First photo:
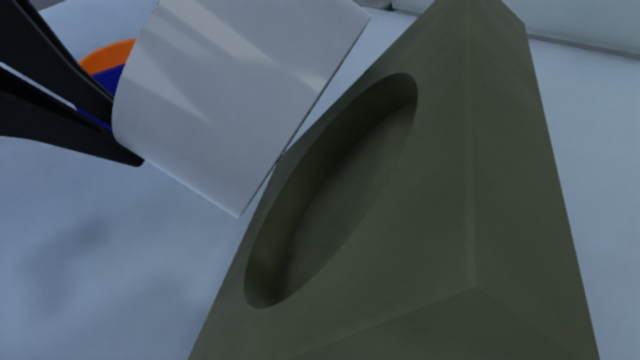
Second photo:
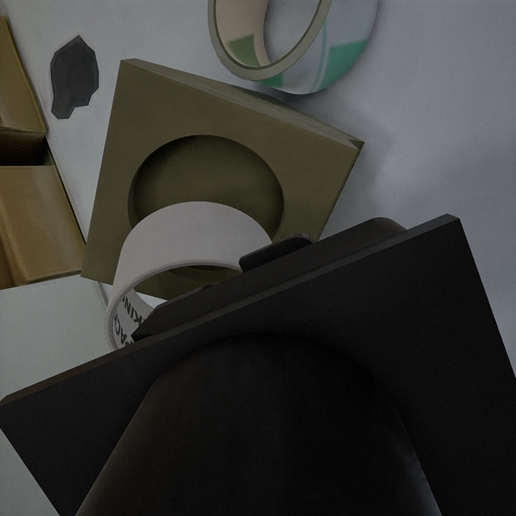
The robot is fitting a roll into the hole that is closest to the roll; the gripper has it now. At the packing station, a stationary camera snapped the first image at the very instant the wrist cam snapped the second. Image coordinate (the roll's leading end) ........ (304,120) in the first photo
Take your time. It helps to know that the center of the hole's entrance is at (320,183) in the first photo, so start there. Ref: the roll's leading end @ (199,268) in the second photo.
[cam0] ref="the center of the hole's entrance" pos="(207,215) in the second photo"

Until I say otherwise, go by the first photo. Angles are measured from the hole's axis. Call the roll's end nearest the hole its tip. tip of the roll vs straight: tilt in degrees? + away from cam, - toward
-10°
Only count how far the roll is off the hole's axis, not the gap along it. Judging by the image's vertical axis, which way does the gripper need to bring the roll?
Down
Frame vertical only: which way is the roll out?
Toward the top
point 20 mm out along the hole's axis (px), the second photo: (204,230)
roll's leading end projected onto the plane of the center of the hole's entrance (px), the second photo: (201,258)
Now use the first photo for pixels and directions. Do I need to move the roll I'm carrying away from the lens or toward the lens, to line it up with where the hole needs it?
I need to move it toward the lens.
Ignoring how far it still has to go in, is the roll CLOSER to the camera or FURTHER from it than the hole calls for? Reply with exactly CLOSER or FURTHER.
FURTHER
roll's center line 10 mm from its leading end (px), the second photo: (200,280)
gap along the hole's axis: 11.5 mm
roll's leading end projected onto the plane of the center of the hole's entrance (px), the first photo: (329,138)
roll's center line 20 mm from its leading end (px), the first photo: (256,88)
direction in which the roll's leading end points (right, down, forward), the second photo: [-0.13, -0.60, 0.79]
